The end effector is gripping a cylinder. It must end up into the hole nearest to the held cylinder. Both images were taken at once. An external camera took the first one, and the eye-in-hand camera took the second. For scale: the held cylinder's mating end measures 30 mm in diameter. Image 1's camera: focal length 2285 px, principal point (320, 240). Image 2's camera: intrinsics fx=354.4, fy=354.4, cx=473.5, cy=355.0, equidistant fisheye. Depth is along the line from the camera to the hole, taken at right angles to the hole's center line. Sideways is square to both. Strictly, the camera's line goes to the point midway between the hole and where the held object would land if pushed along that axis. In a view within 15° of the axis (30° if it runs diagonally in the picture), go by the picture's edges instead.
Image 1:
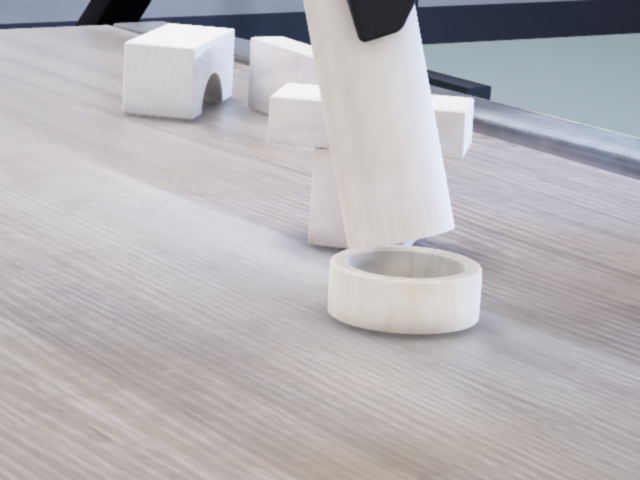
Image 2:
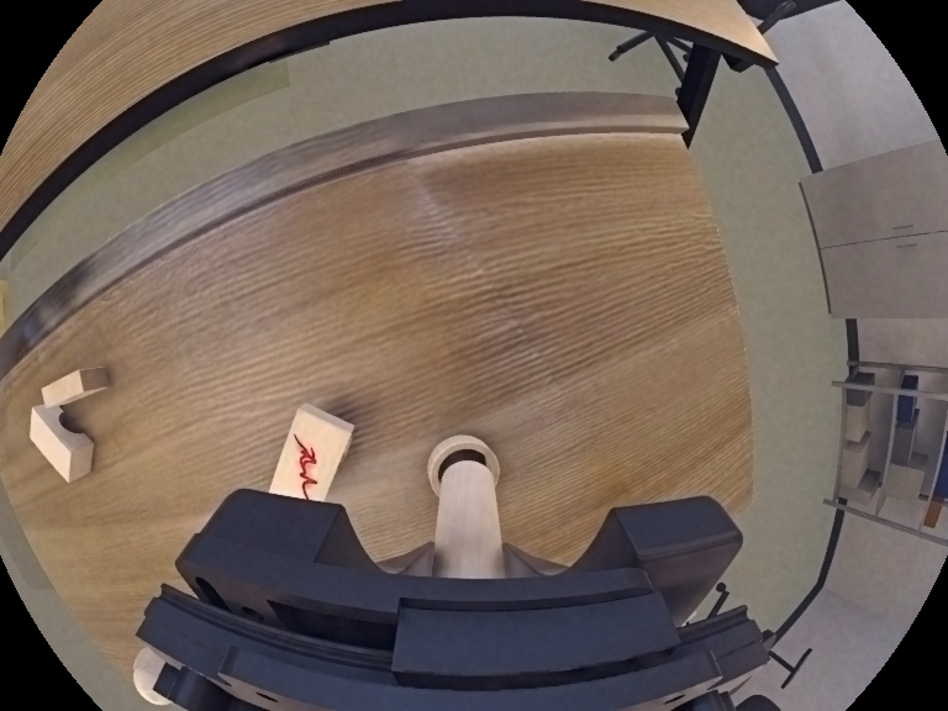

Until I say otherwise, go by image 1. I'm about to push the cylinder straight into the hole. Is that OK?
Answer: Not yet. Swing the cylinder's tail end 14° right and 8° toward the camera, pivoting on its leading end. Shift the cylinder 1.8 mm right. Then guide it straight in.
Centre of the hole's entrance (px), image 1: (406, 262)
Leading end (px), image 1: (401, 237)
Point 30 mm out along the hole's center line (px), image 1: (413, 156)
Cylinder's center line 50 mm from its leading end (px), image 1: (368, 59)
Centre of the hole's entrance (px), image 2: (465, 475)
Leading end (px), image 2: (467, 482)
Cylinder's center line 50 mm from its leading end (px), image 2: (467, 541)
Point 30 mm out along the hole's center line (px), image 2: (477, 496)
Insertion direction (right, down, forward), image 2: [-0.22, -0.05, 0.97]
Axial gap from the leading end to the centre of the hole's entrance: 7.0 mm
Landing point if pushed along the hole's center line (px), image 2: (465, 478)
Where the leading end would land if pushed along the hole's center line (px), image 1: (399, 262)
